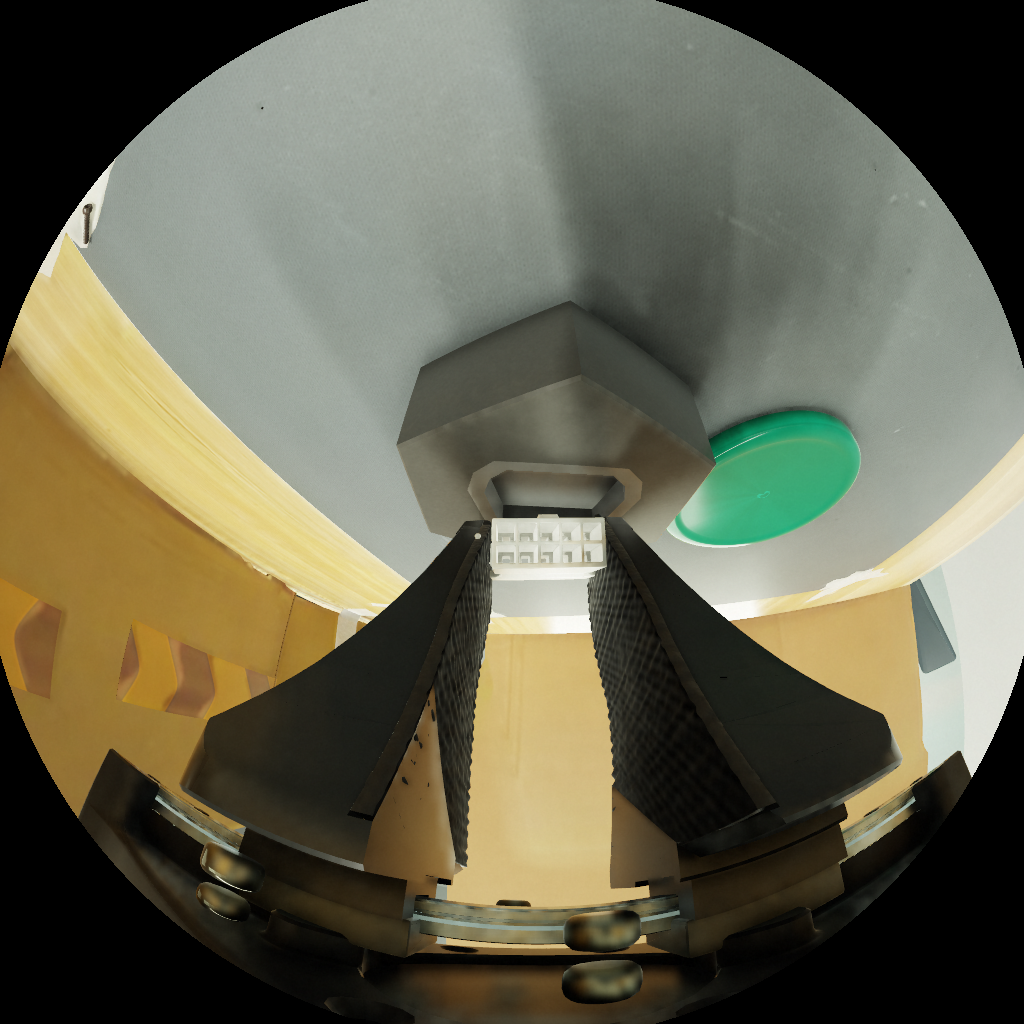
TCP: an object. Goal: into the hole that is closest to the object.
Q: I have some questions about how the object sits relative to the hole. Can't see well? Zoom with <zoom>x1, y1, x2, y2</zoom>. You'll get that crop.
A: <zoom>390, 380, 680, 670</zoom>
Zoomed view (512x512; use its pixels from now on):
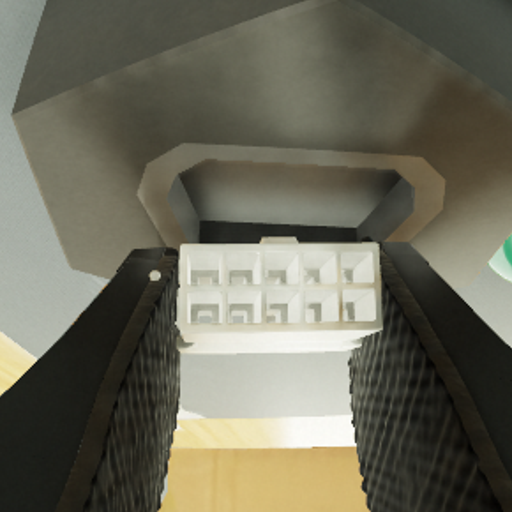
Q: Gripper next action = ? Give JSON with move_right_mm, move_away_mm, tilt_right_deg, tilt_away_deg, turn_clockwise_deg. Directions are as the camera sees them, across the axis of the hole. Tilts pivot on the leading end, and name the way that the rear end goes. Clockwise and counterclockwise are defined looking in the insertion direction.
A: {"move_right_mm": 2.6, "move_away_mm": 5.9, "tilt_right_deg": -1, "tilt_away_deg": -15, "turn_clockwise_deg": 0}
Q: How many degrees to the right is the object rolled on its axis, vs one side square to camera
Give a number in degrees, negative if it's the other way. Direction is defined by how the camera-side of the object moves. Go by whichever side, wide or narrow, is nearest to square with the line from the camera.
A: 5.8
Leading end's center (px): [270, 255]
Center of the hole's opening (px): [289, 219]
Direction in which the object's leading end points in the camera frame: [-0.01, -0.97, 0.24]
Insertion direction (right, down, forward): [0.04, -0.87, 0.49]
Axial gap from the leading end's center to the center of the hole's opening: 9 mm
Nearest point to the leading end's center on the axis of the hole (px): [290, 275]
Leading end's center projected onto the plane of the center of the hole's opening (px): [270, 197]
